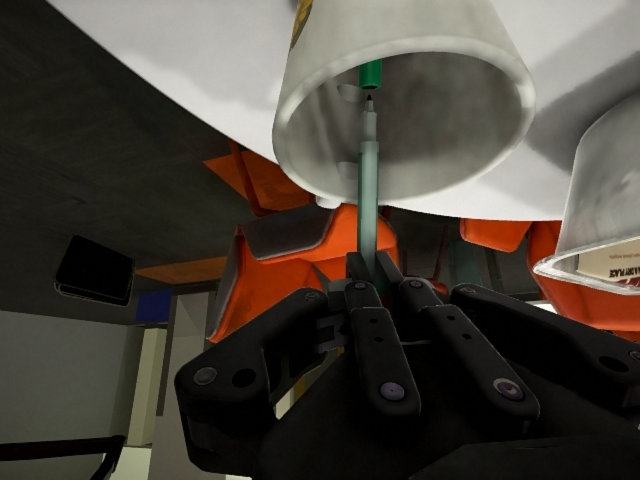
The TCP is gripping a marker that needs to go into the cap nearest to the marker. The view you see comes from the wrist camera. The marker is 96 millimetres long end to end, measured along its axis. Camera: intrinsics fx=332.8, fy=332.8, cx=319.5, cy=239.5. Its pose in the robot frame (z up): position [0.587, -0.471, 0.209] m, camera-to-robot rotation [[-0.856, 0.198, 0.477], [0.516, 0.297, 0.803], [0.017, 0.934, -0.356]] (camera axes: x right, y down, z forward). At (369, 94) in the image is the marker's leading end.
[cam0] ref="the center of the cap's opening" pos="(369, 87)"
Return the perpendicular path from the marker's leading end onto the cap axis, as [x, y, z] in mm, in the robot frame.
[-0.6, -1.3, 0.9]

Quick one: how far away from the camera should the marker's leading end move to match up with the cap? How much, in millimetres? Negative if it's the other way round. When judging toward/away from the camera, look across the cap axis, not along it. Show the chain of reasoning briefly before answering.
Leading end at (369, 94), cap at (369, 87)
Gap along the axis ≈ 2.6 mm
Pushed straight in, it lands at (369, 88)
Its miss has a component of 0.9 px further from the camera
Scale that way ≈ 0.53 px/mm
Offset = 0.9 / 0.53 = 1.7 mm
=> -1.7

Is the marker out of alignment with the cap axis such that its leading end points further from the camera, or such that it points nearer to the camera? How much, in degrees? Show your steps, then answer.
If it were straight, the marker would be seen about 78° from end-on
It's seen about 78° from end-on
Its back end leans 78 - 78 = 0°
=> 0°

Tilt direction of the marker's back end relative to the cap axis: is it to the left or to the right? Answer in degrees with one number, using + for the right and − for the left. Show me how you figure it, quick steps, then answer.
Leading end at (369, 94)
50 mm back along its center line: (367, 202)
If it were straight, that would be at (366, 202)
The difference has a component of 0.9 px to the right
At about 2.04 px/mm, that's 0.9 / 2.04 = 0.4 mm
Its back end leans asin(0.4 / 50) = 0° that way
=> 0

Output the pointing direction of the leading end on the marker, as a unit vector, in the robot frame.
[-0.28, -0.46, -0.84]

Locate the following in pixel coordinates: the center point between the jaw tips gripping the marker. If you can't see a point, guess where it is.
(365, 269)

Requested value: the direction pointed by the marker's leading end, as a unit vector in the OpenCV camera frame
[-0.01, -0.98, -0.20]

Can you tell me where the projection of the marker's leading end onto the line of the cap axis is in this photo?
(369, 93)

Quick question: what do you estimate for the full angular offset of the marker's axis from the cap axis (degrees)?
0°
